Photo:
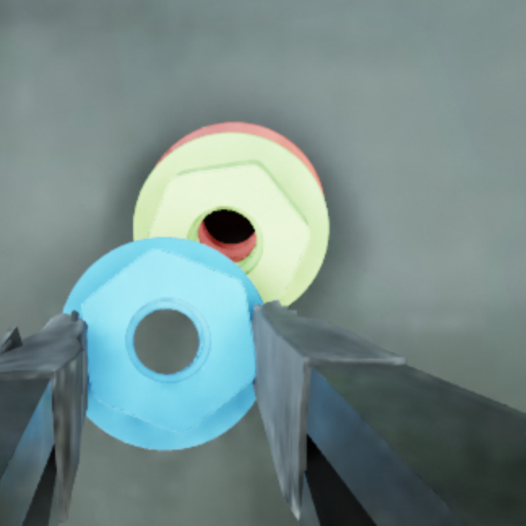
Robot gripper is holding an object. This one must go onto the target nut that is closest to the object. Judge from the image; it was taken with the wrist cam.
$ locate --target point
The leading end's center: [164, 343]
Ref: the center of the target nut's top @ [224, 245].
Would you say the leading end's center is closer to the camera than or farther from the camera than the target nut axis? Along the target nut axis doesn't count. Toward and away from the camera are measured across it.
Farther

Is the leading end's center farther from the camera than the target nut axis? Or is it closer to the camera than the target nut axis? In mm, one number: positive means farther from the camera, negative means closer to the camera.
16

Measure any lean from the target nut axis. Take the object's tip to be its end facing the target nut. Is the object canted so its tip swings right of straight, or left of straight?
Left

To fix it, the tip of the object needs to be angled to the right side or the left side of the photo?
It needs to be angled to the right side.

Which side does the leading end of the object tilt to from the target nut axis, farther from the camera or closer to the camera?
Farther
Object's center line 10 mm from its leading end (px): [167, 340]

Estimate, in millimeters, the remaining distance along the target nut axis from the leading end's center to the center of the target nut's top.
Unclear from nearly end-on: probably 6 to 24 mm. A side view would settle it.
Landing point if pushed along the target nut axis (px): [171, 326]
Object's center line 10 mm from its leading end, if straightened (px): [155, 362]
